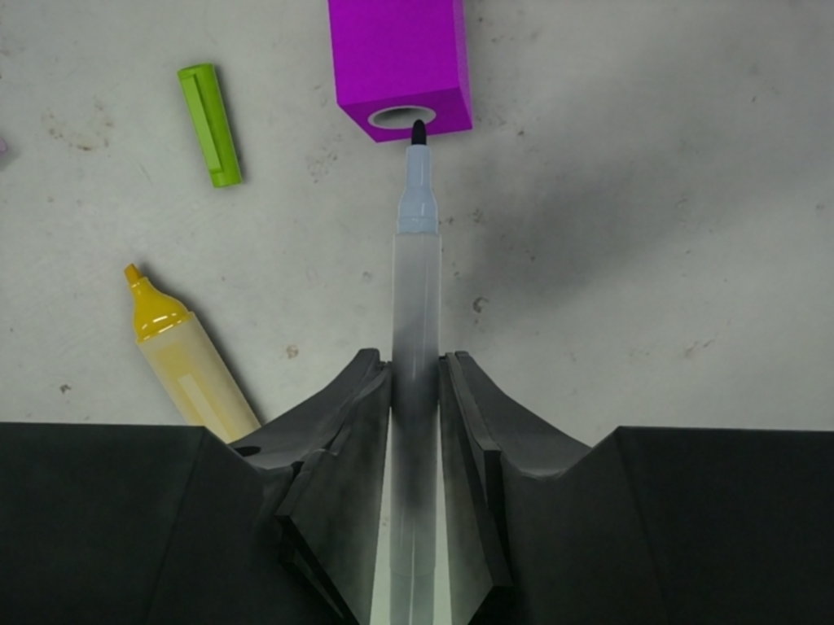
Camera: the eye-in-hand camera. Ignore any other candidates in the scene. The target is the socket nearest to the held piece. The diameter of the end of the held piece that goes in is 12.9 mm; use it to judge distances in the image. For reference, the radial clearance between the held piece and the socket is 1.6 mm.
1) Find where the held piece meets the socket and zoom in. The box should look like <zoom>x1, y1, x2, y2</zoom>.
<zoom>290, 50, 520, 280</zoom>
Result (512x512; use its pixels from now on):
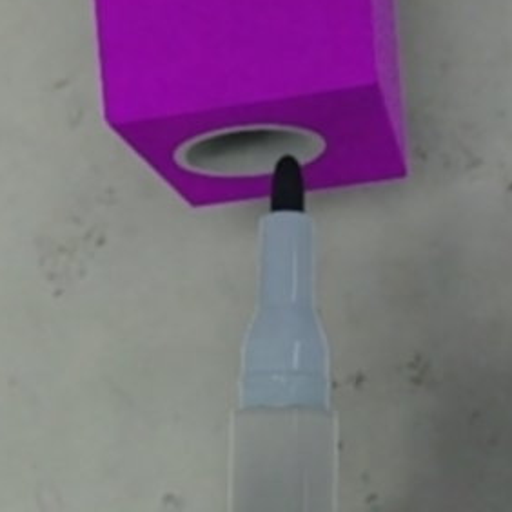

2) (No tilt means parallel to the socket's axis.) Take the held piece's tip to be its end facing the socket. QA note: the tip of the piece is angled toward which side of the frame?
Right

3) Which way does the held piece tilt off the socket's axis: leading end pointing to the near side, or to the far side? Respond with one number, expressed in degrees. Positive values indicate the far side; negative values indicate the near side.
0

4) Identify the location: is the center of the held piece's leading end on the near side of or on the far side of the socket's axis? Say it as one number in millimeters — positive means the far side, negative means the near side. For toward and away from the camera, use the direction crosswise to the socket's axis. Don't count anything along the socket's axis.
-3

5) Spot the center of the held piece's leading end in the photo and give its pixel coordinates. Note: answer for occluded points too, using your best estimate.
(288, 155)

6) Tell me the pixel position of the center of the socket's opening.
(249, 152)

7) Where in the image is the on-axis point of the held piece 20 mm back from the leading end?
(285, 321)

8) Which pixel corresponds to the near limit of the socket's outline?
(246, 129)

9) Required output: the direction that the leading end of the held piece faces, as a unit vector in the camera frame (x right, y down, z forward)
[0.02, -1.00, -0.03]

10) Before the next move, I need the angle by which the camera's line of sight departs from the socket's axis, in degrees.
72

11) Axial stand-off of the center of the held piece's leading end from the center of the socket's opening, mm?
2 mm

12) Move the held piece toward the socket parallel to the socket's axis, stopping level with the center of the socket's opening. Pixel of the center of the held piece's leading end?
(286, 139)

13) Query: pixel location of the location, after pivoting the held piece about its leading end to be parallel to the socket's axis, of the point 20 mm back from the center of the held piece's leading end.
(301, 320)
